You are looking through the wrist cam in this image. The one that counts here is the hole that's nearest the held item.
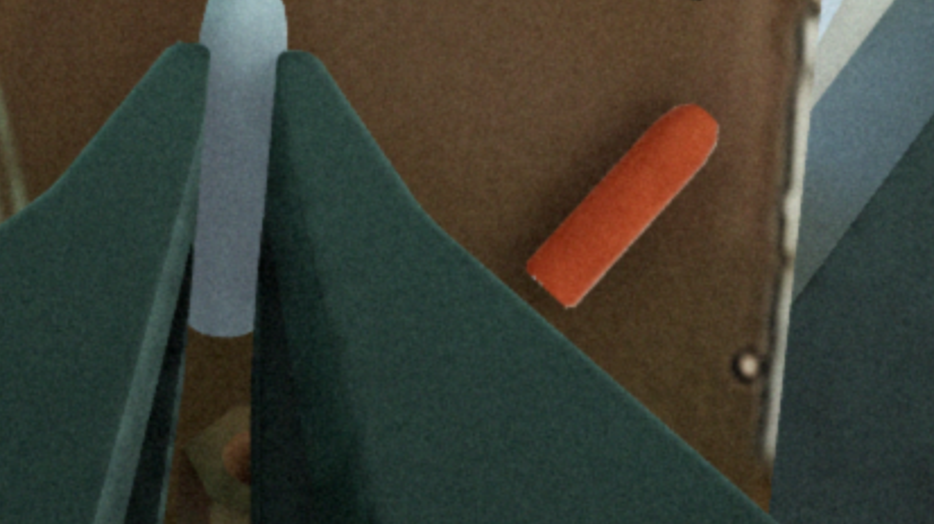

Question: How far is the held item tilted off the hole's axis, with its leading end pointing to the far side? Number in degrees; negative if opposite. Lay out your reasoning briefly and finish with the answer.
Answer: If it were straight, the held item would be seen about 56° from end-on
It's seen about 63° from end-on
Its tail end leans 63 - 56 = 7° to the far side, so its leading end points to the near side
Answer: -7
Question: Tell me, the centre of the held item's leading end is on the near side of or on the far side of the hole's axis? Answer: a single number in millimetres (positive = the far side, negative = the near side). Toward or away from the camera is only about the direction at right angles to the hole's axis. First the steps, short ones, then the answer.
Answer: Leading end at (222, 320), hole at (270, 458)
Gap along the axis ≈ 8.3 mm
Pushed straight in, it lands at (215, 406)
Its miss has a component of 47.4 px to the far side
Scale that way ≈ 7.94 px/mm
Offset = 47.4 / 7.94 = 6.0 mm
Answer: 6.0
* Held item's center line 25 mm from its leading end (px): (244, 22)
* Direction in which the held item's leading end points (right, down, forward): [-0.08, 0.97, 0.24]
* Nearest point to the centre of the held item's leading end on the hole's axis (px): (278, 369)
